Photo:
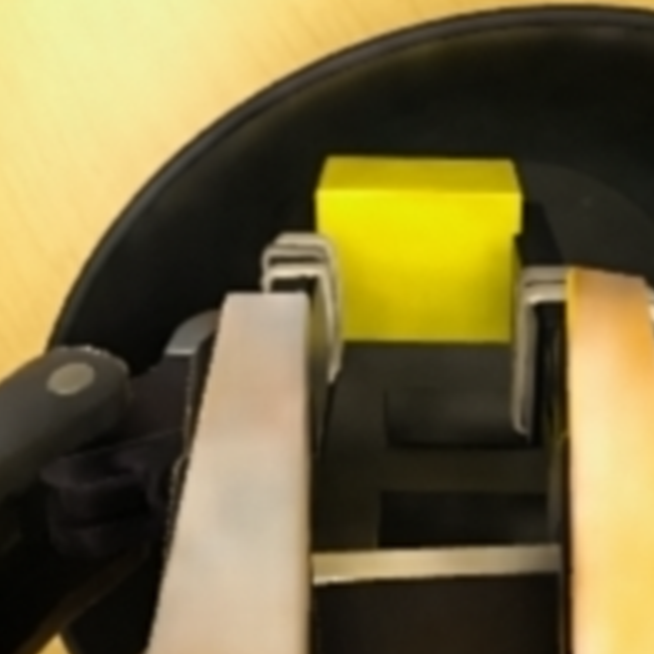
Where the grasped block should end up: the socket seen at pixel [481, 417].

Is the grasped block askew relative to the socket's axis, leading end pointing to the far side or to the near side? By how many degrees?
Far side, 5°
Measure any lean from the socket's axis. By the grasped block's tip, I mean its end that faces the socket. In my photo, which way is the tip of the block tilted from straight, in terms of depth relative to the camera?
Away from the camera
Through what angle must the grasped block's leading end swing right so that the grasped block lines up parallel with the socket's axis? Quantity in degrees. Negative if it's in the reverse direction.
0
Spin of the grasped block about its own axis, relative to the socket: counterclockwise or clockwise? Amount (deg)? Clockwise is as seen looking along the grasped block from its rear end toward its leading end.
0°
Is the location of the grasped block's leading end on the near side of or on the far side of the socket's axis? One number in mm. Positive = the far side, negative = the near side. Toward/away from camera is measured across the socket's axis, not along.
-7
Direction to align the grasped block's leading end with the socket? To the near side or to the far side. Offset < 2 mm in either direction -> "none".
Far side
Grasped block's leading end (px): (419, 317)
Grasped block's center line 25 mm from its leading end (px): (421, 189)
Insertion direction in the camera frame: [-0.02, 0.96, 0.26]
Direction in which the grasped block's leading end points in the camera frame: [-0.02, 0.94, 0.35]
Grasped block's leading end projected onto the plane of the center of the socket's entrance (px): (416, 437)
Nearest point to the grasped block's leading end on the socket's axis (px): (486, 302)
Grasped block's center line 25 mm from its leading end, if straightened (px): (421, 184)
